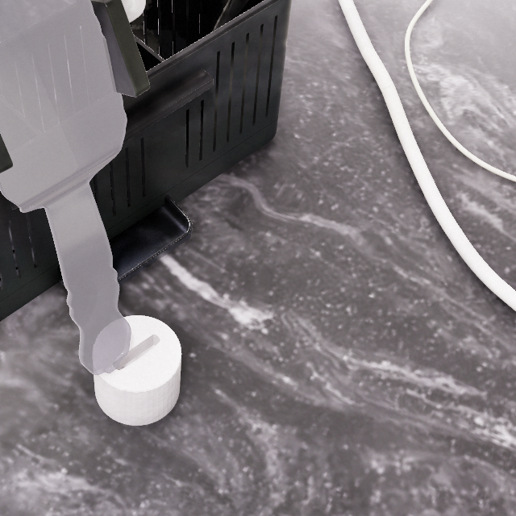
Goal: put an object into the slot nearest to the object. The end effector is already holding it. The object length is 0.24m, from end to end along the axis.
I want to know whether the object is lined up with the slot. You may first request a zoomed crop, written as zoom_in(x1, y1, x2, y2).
zoom_in(20, 210, 270, 460)
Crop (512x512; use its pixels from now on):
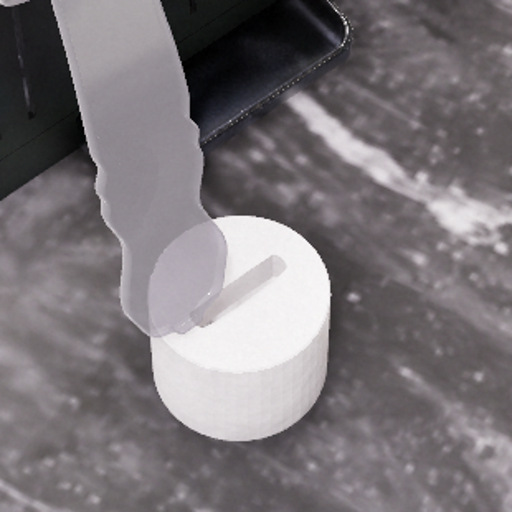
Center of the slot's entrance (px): [239, 291]
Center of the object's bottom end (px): [189, 327]
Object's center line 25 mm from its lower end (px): [172, 254]
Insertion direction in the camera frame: [-0.08, 0.58, 0.81]
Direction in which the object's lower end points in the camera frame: [0.06, 0.70, 0.71]
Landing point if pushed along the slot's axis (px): [189, 329]
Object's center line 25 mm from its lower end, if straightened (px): [186, 270]
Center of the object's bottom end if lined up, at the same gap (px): [239, 289]
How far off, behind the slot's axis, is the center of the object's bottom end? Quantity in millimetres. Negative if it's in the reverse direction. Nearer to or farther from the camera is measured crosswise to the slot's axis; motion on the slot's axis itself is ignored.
-9.3
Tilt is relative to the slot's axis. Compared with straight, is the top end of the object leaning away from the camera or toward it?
Away
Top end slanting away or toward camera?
away
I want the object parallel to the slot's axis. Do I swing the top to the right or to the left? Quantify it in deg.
7 deg right
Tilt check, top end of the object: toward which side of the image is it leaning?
Left
